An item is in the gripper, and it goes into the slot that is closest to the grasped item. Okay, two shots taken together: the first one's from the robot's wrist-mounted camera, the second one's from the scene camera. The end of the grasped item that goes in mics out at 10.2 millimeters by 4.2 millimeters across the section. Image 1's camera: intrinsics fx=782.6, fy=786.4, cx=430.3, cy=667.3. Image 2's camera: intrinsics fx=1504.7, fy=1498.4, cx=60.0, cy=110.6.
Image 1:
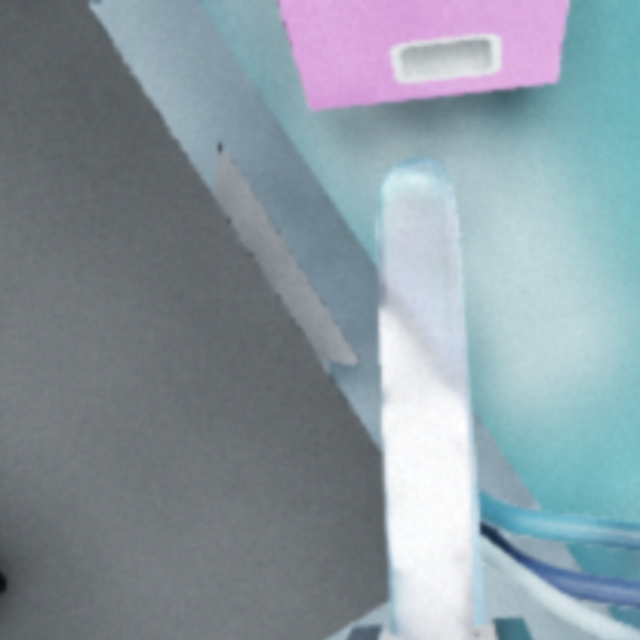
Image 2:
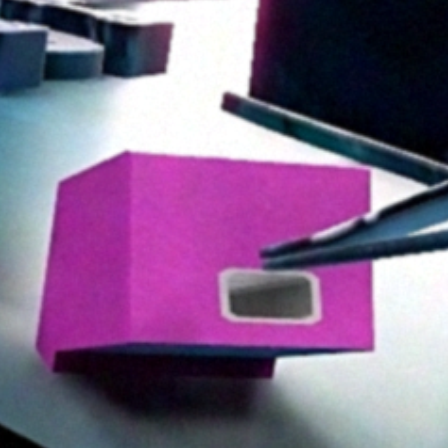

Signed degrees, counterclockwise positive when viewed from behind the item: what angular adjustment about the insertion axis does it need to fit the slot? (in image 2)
-9
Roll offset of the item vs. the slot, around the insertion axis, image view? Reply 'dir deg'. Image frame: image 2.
ccw 9
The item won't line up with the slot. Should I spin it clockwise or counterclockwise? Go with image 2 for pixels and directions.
Spin it 9° clockwise.
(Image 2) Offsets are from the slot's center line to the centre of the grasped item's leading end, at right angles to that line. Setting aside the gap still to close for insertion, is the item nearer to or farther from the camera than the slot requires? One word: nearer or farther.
nearer
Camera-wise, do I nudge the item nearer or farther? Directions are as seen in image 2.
farther
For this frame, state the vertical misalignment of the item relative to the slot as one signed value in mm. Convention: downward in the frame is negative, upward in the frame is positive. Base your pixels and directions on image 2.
+4 mm
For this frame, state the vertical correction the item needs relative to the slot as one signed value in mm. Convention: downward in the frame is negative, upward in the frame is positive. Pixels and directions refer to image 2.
-4 mm
